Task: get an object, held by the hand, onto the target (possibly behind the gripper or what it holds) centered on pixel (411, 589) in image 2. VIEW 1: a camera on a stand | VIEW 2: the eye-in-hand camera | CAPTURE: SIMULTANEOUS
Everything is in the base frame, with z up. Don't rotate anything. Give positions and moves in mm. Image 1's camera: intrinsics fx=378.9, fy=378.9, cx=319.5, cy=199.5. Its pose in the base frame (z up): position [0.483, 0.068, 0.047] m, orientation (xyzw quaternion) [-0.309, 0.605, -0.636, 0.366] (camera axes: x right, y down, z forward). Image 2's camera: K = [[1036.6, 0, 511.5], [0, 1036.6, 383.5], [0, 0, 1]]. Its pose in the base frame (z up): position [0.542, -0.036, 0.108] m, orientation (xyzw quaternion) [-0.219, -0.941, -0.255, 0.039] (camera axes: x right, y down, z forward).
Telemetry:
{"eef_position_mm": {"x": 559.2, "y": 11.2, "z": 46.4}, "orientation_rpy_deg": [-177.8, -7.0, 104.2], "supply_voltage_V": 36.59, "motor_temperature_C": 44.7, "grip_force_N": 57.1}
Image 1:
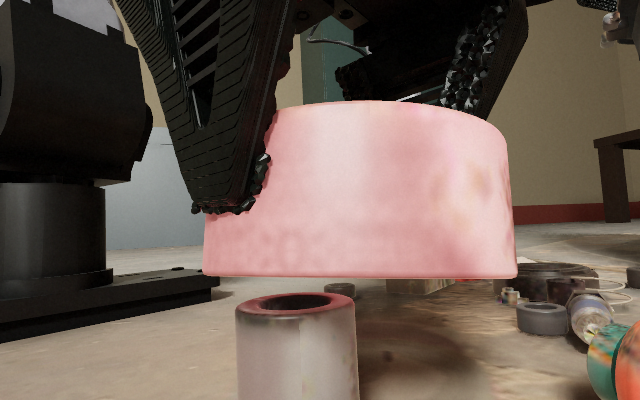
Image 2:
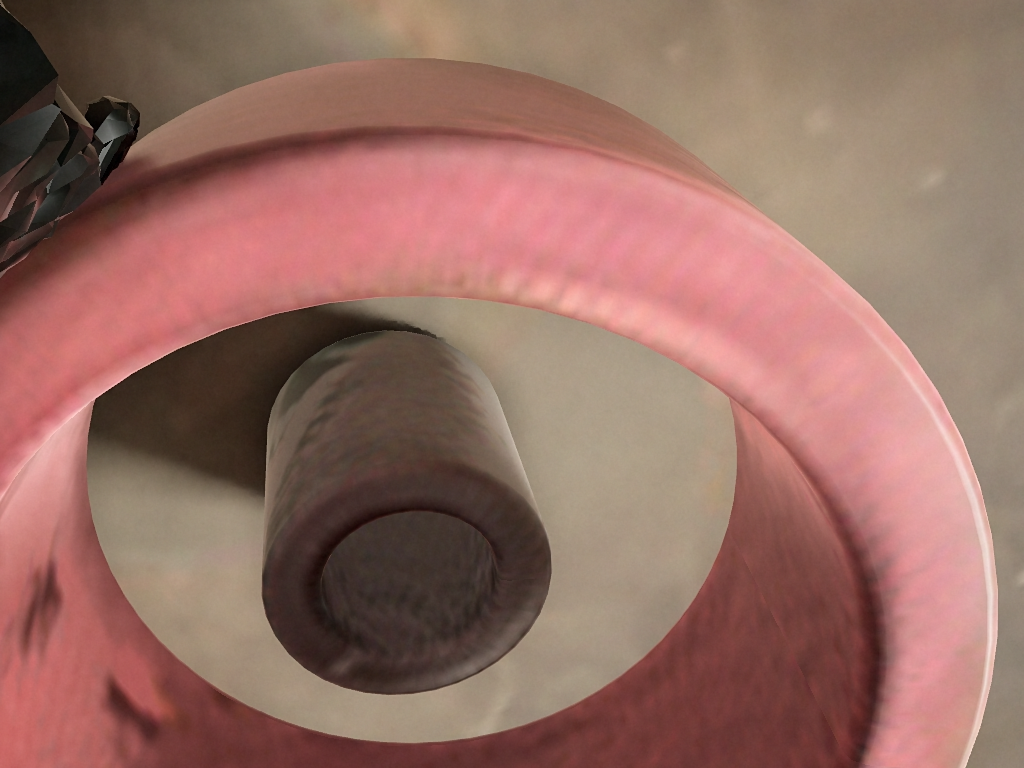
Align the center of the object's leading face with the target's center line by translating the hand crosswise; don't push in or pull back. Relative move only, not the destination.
{"x": 6.6, "y": 12.8, "z": 0.0}
